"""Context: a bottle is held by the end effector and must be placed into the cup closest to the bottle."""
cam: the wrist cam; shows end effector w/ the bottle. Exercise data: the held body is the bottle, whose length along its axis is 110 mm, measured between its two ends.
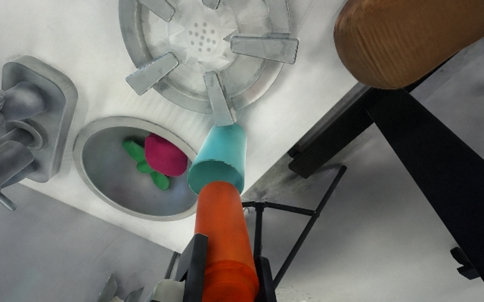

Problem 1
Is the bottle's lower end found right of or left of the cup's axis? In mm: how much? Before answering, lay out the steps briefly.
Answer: Leading end at [219, 198], cup at [215, 182]
Gap along the axis ≈ 9.5 mm
Pushed straight in, it lands at [221, 190]
Its miss has a component of 7.7 px right
Scale that way ≈ 1.22 px/mm
Offset = 7.7 / 1.22 = 6.3 mm
Final answer: Right, 6.3 mm

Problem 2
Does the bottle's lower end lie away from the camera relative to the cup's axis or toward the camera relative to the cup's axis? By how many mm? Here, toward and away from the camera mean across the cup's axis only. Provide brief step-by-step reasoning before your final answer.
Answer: Leading end at [219, 198], cup at [215, 182]
Gap along the axis ≈ 9.5 mm
Pushed straight in, it lands at [221, 190]
Its miss has a component of 6.3 px away from the camera
Scale that way ≈ 0.86 px/mm
Offset = 6.3 / 0.86 = 7.3 mm
Final answer: Away, 7.3 mm

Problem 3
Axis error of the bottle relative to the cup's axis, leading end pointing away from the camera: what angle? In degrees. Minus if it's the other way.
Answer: 18

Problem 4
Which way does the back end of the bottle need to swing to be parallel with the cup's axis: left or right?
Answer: Left
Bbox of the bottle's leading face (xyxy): [197, 180, 240, 216]
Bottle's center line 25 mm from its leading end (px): [220, 217]
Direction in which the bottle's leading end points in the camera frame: [-0.11, -0.35, 0.93]
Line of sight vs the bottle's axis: 31 deg
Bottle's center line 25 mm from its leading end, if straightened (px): [212, 224]
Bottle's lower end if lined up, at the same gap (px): [213, 190]
